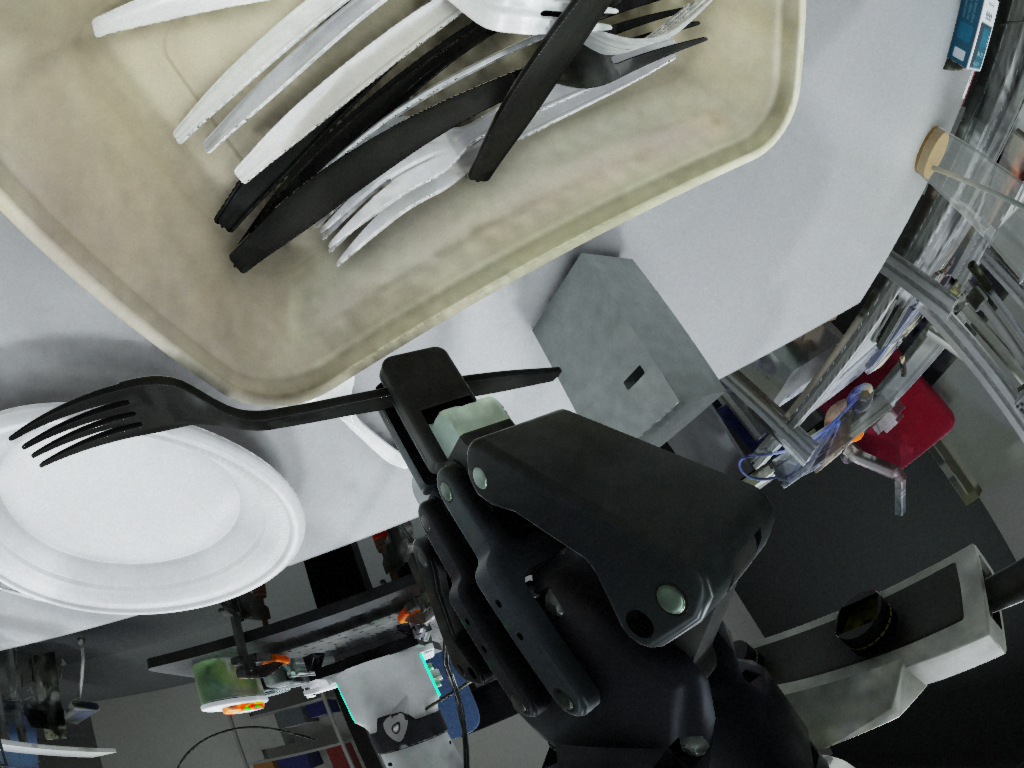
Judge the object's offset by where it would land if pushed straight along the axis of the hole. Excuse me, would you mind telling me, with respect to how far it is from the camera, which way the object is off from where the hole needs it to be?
Too far from the camera
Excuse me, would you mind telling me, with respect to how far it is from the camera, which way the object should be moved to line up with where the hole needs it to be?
Nearer the camera
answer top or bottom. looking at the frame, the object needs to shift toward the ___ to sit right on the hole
bottom
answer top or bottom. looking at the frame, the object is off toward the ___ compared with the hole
top
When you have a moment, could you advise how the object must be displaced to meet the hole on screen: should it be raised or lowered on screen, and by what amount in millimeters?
Lowered, 5.2 mm
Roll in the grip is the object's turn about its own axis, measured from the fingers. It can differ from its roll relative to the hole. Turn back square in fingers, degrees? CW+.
-8°
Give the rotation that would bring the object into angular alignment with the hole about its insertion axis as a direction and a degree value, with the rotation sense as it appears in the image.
anticlockwise 6 deg
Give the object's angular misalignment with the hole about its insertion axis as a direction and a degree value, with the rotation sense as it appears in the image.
clockwise 6 deg
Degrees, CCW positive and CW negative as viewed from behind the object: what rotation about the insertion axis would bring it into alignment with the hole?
6°
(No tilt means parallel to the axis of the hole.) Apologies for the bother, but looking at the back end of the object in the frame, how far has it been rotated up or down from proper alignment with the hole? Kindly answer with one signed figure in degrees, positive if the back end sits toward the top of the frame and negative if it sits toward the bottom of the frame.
-2°
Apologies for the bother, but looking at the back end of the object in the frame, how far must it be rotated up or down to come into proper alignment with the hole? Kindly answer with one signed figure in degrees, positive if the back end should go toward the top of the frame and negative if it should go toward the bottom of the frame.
+2°
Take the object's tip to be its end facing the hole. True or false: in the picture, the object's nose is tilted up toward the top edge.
True
